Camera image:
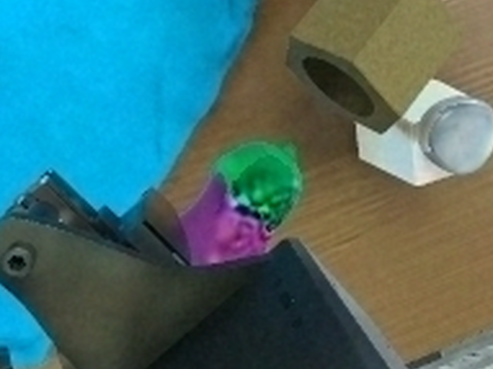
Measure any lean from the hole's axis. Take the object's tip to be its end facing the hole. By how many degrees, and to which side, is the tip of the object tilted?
4° to the right

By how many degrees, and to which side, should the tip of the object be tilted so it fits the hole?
4° to the left
